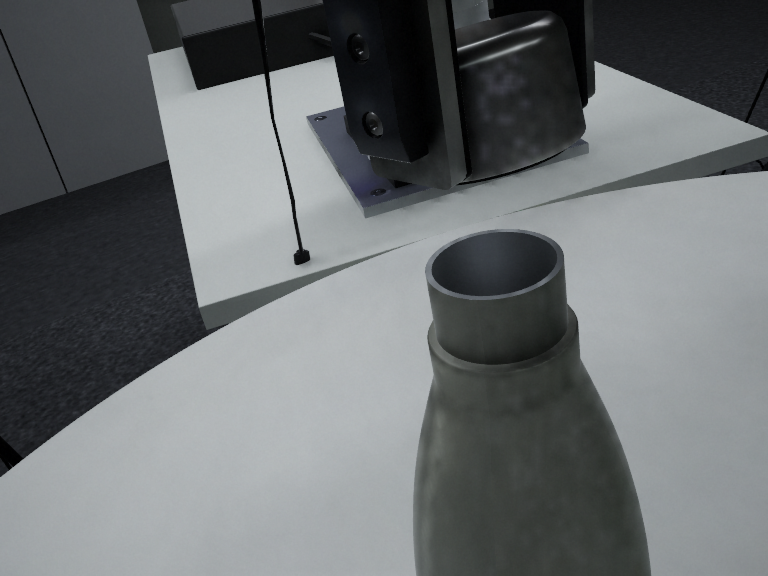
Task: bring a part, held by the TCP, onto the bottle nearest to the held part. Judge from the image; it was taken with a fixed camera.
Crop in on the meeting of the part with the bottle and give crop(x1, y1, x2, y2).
crop(230, 0, 660, 430)
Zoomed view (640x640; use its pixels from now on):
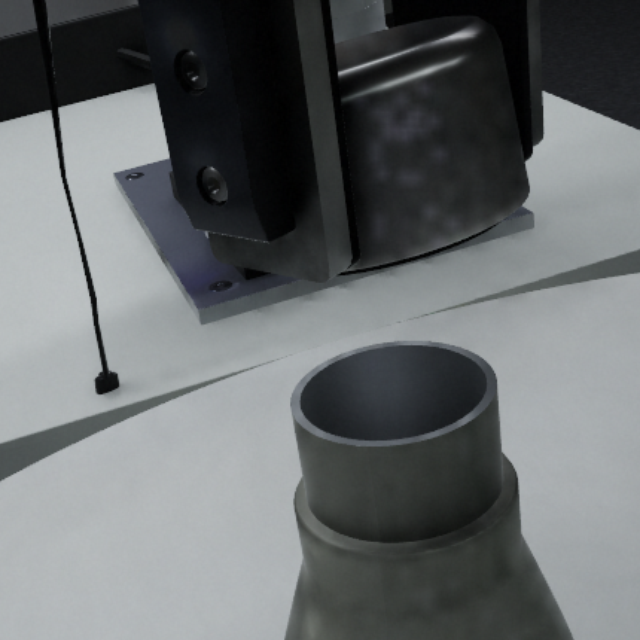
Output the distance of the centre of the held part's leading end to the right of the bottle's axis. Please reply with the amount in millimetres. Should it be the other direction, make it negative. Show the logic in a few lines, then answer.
Lower end at x=395, y=232, bottle at x=392, y=389
Gap along the axis ≈ 25.5 mm
Pushed straight on, it lands at x=412, y=384
Its miss has a component of 20.6 px to the right
Scale that way ≈ 6.49 px/mm
Offset = 20.6 / 6.49 = 3.2 mm
So: 3.2
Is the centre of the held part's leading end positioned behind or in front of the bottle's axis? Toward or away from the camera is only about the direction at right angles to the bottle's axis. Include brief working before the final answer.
Lower end at x=395, y=232, bottle at x=392, y=389
Gap along the axis ≈ 25.5 mm
Pushed straight on, it lands at x=412, y=384
Its miss has a component of 2.6 px away from the viewer
Scale that way ≈ 3.18 px/mm
Offset = 2.6 / 3.18 = 0.8 mm
So: behind
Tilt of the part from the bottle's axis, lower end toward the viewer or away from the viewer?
toward
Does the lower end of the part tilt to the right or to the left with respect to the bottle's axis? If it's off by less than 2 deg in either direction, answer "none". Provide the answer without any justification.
right
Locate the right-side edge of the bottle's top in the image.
x=497, y=376
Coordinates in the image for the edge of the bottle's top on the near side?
x=397, y=445
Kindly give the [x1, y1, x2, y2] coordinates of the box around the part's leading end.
[266, 186, 531, 283]
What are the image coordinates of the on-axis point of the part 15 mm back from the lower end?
x=370, y=131
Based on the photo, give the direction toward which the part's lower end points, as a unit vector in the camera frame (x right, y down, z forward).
[0.29, 0.89, 0.36]
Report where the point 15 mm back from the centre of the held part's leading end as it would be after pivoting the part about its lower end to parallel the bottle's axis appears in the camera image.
x=383, y=132
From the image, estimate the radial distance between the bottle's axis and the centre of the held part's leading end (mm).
3.3 mm
